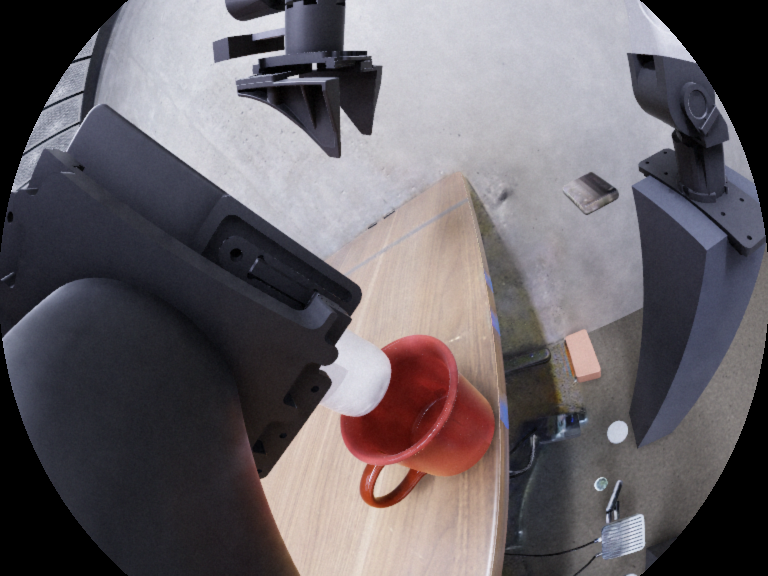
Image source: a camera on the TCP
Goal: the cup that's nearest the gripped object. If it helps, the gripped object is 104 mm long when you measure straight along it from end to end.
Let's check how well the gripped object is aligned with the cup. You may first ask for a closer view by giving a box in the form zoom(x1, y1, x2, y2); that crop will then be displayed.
zoom(280, 300, 500, 520)
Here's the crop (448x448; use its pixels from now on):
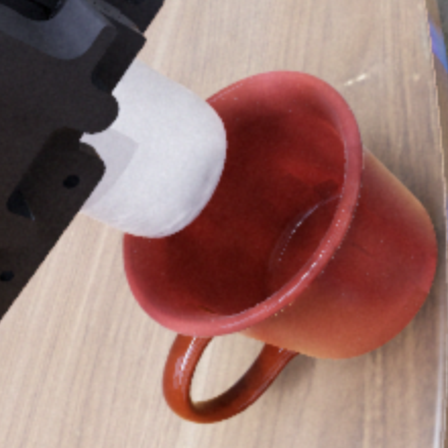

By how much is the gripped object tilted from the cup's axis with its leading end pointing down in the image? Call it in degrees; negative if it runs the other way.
-7

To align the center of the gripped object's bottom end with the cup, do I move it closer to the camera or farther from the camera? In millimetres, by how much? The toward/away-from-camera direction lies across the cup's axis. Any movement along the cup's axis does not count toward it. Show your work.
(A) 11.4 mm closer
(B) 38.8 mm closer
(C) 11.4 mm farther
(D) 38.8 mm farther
Leading end at (185, 175), cup at (223, 190)
Gap along the axis ≈ 7.0 mm
Pushed straight in, it lands at (200, 185)
Its miss has a component of 22.5 px farther from the camera
Scale that way ≈ 1.97 px/mm
Offset = 22.5 / 1.97 = 11.4 mm
Answer: A

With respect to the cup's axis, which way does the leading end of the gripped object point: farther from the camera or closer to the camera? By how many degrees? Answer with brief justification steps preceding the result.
If it were straight, the gripped object would be seen about 54° from end-on
It's seen about 59° from end-on
Its rear end leans 59 - 54 = 5° farther from the camera, so its leading end points closer to the camera
Answer: closer, 5 degrees
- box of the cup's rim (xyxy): [128, 77, 343, 322]
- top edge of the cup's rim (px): (297, 79)
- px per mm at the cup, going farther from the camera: 2.1
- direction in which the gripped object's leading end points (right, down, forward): [0.75, 0.55, 0.37]
